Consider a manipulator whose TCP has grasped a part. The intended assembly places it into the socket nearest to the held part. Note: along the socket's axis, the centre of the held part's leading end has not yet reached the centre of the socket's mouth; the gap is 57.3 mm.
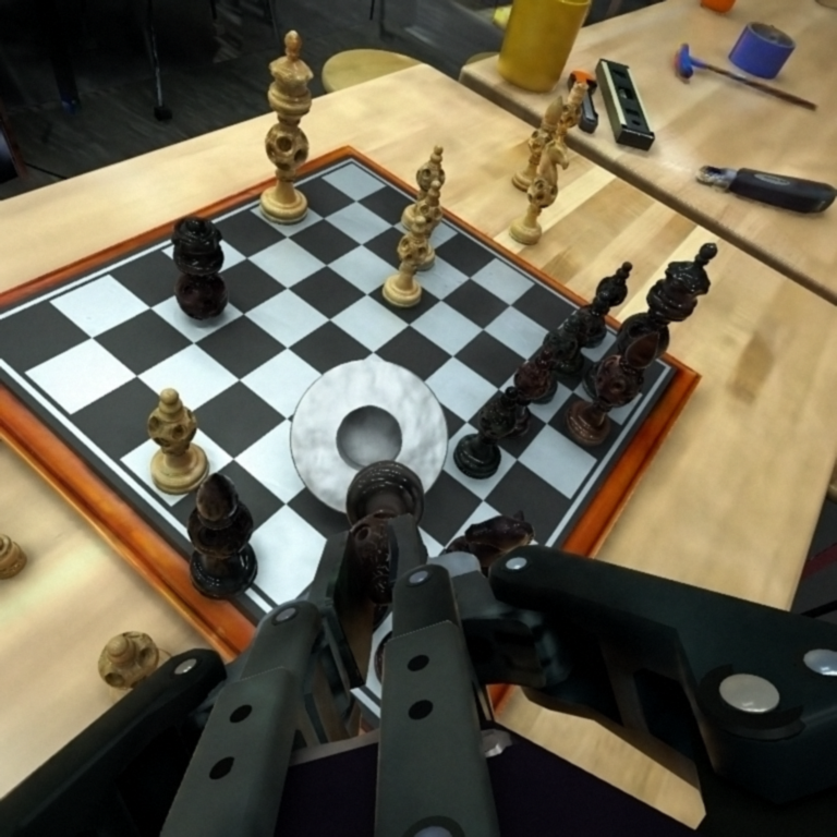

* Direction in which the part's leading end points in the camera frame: [-0.05, -0.21, 0.98]

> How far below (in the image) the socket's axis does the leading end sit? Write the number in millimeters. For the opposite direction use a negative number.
17.4
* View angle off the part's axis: 20 deg
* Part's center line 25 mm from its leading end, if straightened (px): (384, 511)
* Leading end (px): (386, 497)
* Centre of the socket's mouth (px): (369, 439)

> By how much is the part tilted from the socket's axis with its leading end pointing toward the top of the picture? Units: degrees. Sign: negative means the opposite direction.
11
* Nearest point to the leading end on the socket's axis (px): (361, 450)
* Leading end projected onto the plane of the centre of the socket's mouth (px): (388, 476)
